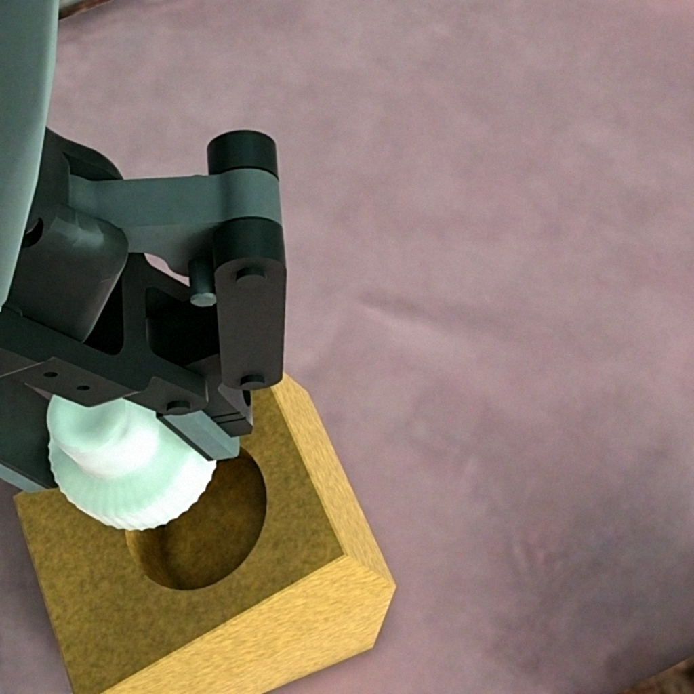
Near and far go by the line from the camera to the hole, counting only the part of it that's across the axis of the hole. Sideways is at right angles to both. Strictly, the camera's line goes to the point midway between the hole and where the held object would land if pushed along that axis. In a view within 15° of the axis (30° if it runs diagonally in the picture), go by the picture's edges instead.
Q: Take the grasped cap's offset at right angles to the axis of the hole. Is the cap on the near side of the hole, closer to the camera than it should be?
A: No
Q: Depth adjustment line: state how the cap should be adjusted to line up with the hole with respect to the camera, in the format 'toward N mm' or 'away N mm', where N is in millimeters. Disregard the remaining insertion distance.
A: toward 4.5 mm
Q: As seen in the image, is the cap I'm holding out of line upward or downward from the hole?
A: upward
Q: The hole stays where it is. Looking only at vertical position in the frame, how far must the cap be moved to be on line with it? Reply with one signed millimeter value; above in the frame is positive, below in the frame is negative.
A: -6.5 mm
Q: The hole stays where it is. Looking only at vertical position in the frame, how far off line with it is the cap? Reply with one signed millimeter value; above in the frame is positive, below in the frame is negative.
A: +6.5 mm
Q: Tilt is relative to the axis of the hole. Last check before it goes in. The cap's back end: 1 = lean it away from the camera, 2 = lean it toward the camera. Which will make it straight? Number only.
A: 1
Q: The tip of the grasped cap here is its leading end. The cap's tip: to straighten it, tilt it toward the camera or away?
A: Toward, by 6.2°.
